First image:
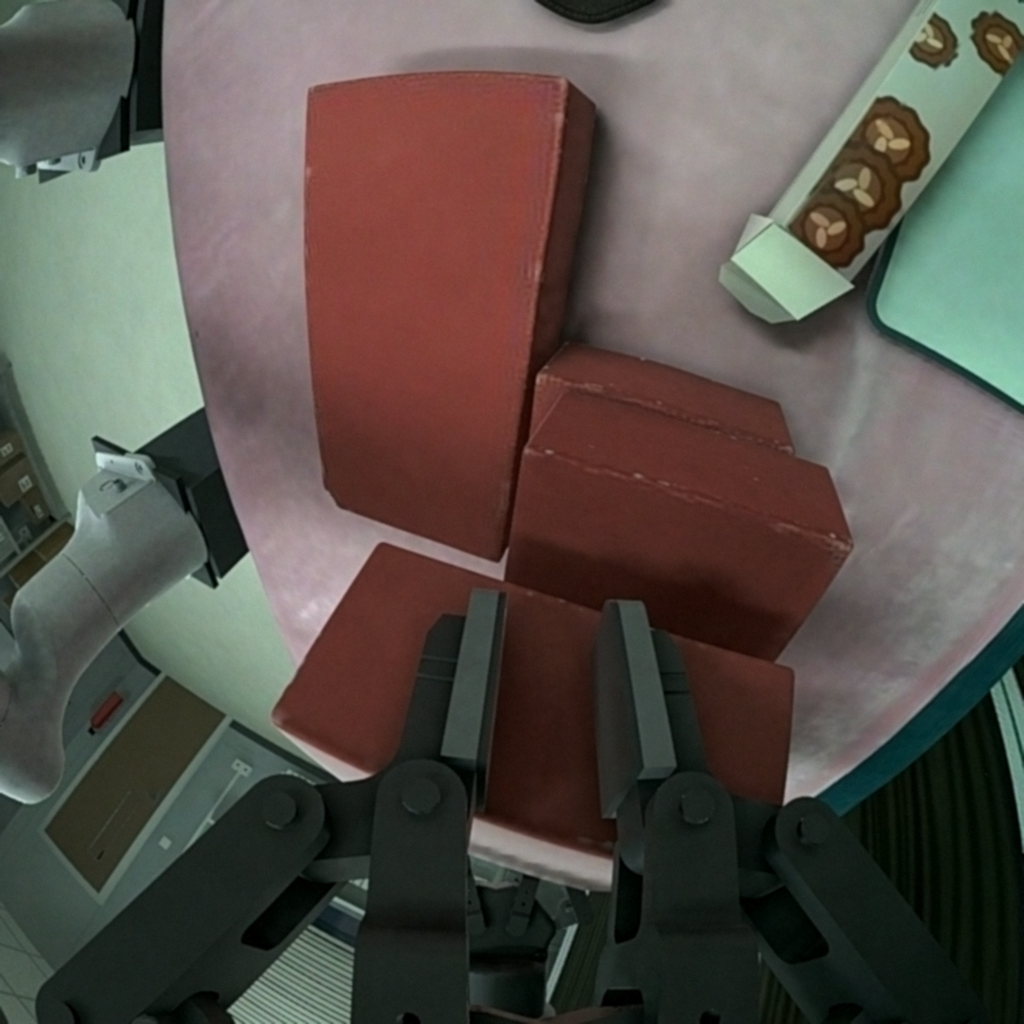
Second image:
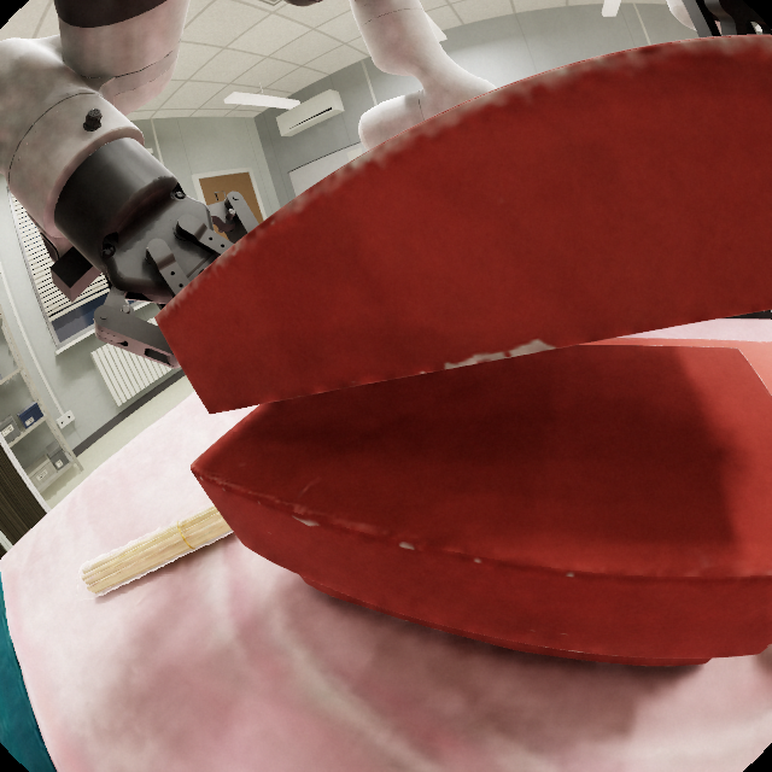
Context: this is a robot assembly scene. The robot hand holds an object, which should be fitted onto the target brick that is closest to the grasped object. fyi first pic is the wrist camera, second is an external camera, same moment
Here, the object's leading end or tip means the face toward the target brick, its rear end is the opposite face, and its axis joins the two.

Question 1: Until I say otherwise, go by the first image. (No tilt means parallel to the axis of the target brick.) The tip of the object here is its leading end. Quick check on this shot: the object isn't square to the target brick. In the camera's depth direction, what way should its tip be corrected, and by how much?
Away from the camera, 10°

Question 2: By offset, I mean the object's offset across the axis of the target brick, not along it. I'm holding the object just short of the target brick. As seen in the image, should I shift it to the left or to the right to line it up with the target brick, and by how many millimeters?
To the right, 20.9 mm

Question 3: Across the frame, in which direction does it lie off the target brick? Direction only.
left

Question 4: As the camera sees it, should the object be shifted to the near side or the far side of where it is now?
the far side

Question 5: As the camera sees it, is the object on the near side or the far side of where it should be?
the near side
